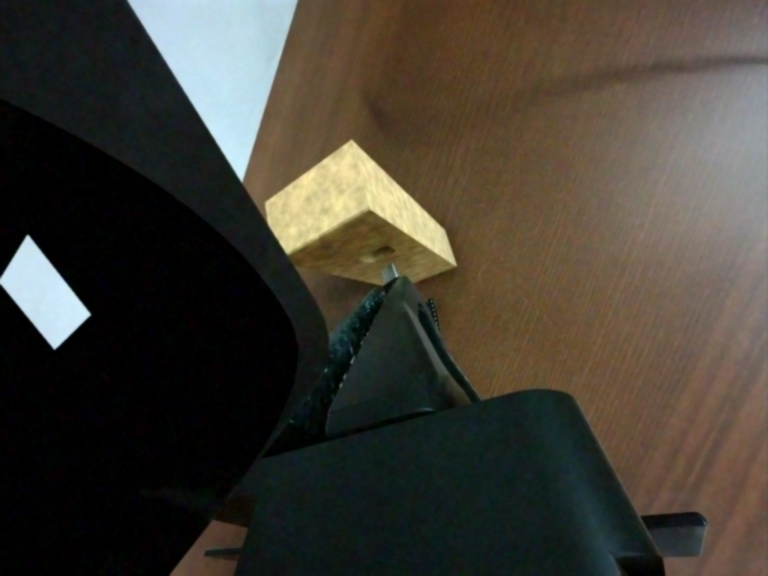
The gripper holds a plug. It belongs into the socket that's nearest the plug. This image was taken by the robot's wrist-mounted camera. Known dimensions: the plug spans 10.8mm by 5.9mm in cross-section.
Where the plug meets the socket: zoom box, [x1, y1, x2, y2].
[340, 220, 440, 320]
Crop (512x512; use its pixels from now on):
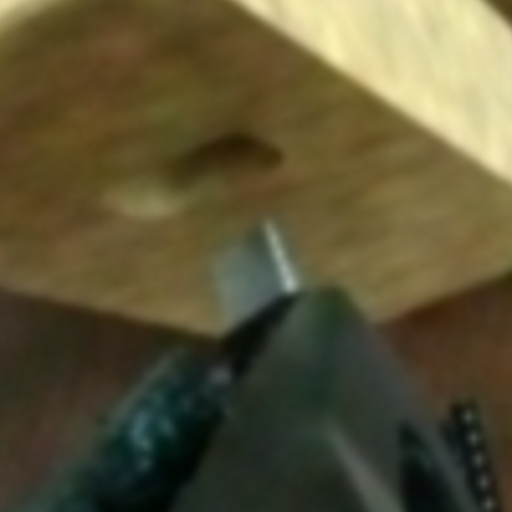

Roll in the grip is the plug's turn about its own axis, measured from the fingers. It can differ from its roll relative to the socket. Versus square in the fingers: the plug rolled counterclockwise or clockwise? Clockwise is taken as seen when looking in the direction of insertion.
counterclockwise
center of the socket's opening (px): [192, 178]
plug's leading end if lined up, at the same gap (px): [211, 251]
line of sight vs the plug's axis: 68.5 deg
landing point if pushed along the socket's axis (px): [223, 168]

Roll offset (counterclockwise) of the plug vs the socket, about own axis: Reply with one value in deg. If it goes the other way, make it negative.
+14.7

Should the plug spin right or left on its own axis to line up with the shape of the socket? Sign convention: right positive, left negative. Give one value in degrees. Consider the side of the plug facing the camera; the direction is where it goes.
+14.7
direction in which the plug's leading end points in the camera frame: [-0.32, -0.90, 0.30]
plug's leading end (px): [242, 241]
